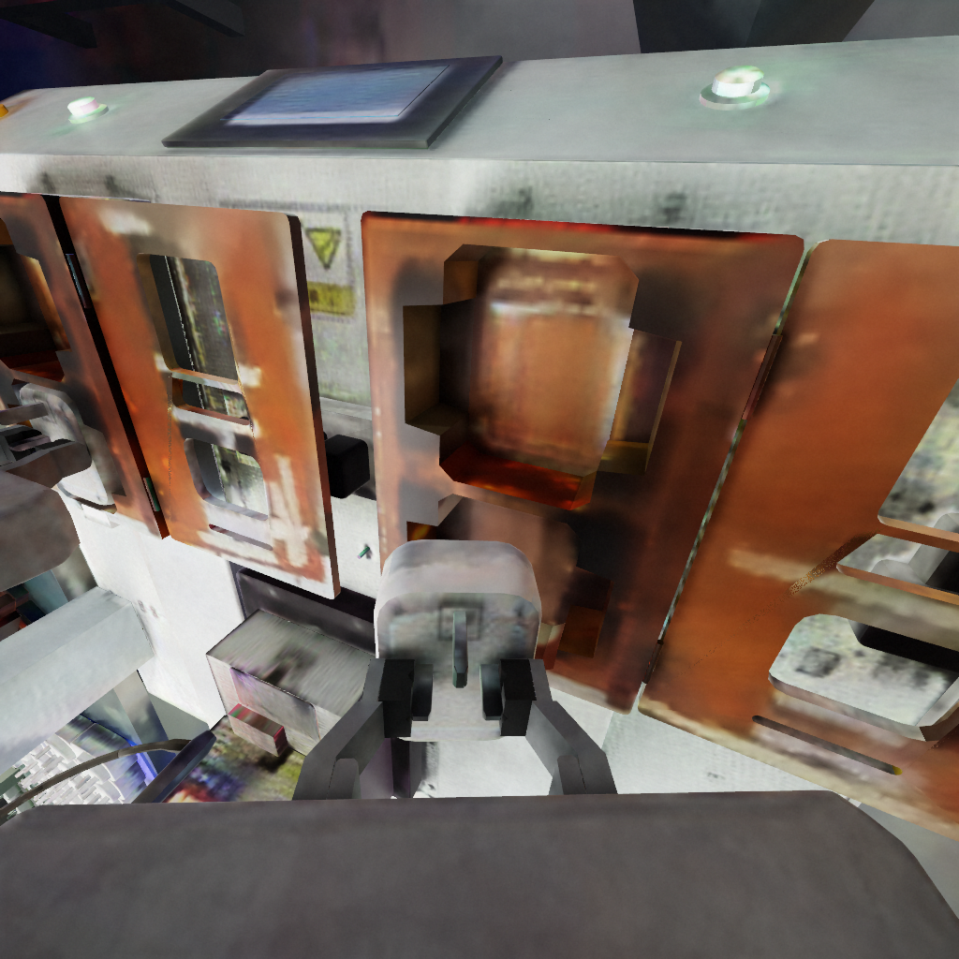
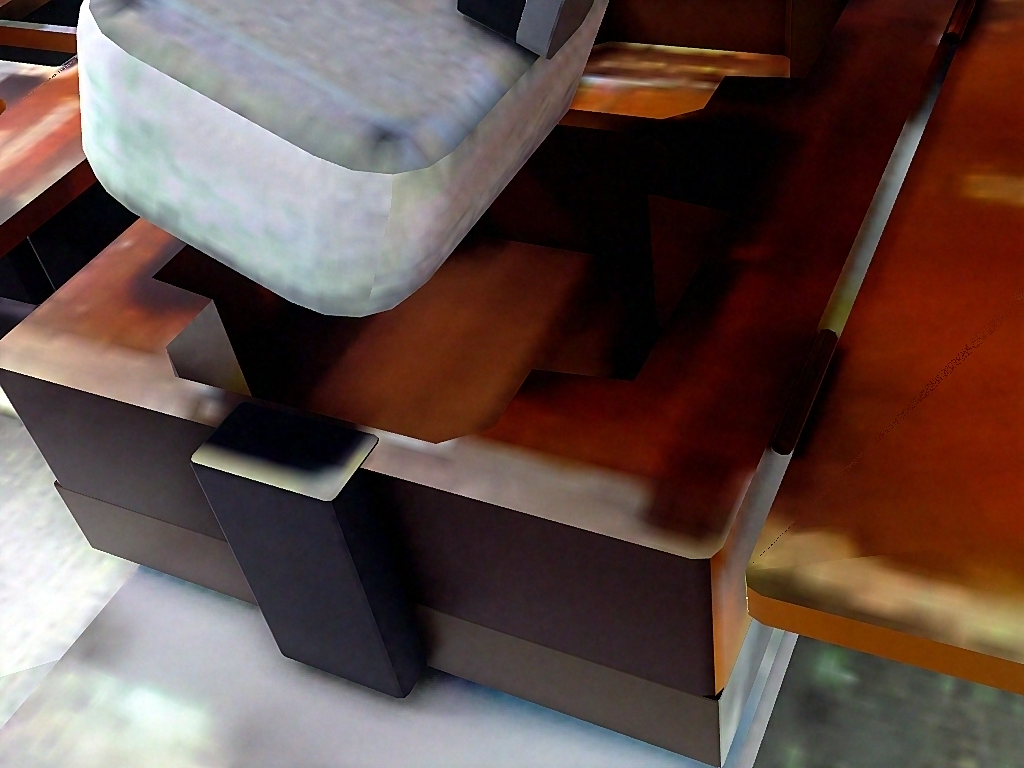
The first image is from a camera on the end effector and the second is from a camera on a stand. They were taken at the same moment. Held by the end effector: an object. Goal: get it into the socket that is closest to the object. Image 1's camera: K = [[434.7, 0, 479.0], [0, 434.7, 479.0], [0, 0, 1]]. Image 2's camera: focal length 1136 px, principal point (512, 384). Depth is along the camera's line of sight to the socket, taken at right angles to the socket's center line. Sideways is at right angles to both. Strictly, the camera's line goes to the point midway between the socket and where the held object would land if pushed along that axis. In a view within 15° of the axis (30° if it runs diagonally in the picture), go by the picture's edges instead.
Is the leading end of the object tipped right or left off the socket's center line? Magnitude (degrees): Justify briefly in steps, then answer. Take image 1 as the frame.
Leading end at (455, 614)
50 mm back along its center line: (456, 733)
If it were straight, that would be at (390, 721)
The difference has a component of 62.9 px right
At about 3.24 px/mm, that's 62.9 / 3.24 = 19.4 mm
Its tail end leans asin(19.4 / 50) = 23° that way, so its leading end points left
Answer: left, 23°
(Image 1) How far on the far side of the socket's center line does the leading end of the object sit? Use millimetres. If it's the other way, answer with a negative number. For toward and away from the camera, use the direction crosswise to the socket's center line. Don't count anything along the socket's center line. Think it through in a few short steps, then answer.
Image 1: leading end at (455, 614), socket at (498, 587)
Image 2: leading end at (349, 131), socket at (433, 244)
Let g be the gap along the axis, d the offset away from image 1's camera, and s the offset to the right in image 1
s ≈ -10.2 mm
In image 1 it looks 17.7 mm out along the axis: 0.7 g + 0.71 d + 0.03 s = 17.7
In image 2 it looks 21.0 mm out along the axis: 0.83 g - 0.33 d - 0.45 s = 21.0
Solving: g = 21.4 mm, d = 4.2 mm
Answer: +4.2
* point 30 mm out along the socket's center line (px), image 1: (472, 636)
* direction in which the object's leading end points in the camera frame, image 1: [-0.05, -0.47, 0.88]
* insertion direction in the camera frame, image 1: [0.37, -0.43, 0.83]
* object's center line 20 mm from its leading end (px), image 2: (367, 30)
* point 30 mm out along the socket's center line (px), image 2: (397, 88)
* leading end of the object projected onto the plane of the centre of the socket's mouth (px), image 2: (377, 237)
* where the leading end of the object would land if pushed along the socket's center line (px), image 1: (475, 581)
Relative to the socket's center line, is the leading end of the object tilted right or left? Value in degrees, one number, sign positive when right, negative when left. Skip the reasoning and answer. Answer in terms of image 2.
-20
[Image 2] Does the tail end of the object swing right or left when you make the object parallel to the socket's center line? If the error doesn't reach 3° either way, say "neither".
left
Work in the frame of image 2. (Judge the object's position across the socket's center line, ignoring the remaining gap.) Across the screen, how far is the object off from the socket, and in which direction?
9.2 mm to the left
